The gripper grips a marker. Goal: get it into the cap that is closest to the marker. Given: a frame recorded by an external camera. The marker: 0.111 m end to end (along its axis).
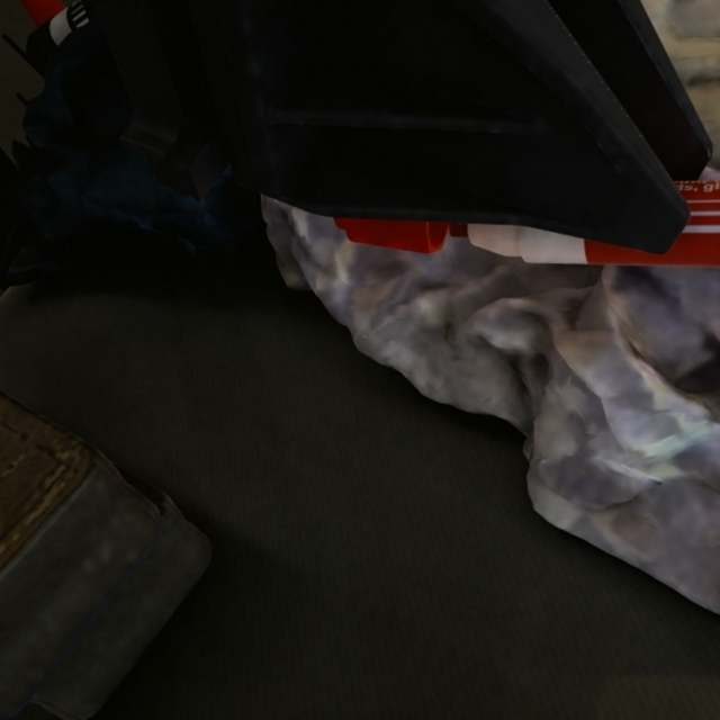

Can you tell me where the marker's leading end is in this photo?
(450, 225)
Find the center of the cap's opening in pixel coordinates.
(439, 218)
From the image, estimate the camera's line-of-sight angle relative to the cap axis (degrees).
70 deg
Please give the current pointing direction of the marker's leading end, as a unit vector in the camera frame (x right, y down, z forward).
[-0.86, -0.09, 0.49]
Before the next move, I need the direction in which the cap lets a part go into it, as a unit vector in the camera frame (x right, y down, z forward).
[-0.89, -0.19, 0.41]
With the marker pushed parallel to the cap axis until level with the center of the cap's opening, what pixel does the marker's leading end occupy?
(439, 224)
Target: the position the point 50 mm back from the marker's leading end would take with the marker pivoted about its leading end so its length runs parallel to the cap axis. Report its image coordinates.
(676, 251)
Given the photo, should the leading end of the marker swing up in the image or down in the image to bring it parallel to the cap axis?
up
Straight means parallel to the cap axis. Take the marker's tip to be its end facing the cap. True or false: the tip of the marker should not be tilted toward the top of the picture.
False
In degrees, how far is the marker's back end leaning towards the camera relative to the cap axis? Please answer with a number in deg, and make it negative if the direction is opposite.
4
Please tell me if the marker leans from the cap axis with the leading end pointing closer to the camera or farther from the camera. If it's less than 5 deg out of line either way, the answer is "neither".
neither
